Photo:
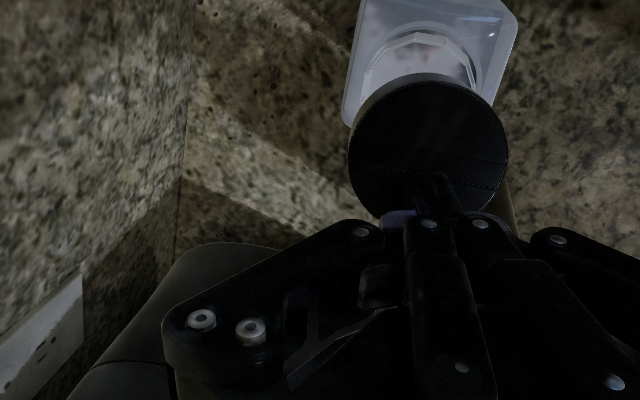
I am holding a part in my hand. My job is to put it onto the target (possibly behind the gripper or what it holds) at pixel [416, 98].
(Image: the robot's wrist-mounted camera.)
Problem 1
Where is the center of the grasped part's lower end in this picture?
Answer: (420, 145)

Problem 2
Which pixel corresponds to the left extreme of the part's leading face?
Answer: (348, 135)

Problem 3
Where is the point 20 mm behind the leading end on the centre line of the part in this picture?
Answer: (426, 162)

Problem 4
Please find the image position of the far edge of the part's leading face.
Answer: (407, 209)

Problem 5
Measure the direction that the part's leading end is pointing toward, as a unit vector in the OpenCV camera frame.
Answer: [0.08, -0.40, 0.91]

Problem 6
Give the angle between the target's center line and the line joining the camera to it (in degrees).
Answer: 16 degrees

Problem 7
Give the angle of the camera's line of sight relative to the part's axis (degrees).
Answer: 18 degrees

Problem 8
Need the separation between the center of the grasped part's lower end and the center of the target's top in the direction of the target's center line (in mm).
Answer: 28.8 mm

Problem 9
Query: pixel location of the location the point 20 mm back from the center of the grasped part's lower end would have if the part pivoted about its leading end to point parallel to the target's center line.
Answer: (416, 165)

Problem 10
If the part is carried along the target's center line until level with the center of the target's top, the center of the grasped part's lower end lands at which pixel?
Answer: (423, 121)

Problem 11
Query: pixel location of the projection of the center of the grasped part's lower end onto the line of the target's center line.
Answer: (411, 118)

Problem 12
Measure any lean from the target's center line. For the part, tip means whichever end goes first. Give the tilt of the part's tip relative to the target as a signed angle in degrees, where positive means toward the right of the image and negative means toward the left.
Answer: -9°

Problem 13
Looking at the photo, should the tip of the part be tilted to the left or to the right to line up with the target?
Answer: To the right.

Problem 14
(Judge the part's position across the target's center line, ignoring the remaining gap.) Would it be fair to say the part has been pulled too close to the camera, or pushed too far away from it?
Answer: pushed

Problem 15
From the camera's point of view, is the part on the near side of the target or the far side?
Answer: The far side.

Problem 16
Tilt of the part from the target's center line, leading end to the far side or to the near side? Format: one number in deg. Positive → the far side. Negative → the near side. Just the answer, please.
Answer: +5

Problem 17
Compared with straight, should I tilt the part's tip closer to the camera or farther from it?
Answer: Closer to the camera.
